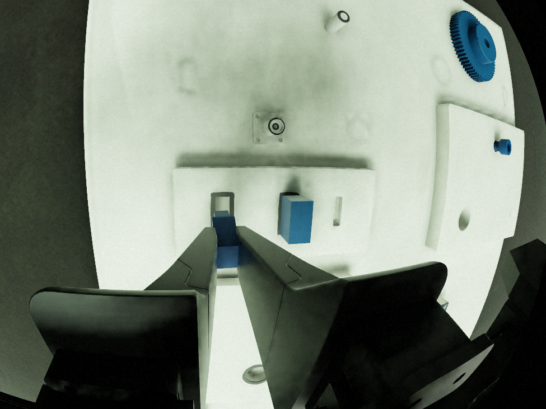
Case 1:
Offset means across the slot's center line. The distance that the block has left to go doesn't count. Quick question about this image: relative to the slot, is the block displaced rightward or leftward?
It's displaced leftward.

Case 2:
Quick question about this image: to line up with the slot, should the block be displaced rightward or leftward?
It should be displaced rightward.

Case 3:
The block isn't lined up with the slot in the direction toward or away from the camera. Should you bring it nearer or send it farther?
Nearer

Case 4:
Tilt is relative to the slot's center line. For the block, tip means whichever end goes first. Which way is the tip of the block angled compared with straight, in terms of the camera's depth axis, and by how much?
Toward the camera, 8°

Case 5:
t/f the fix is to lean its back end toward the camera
true
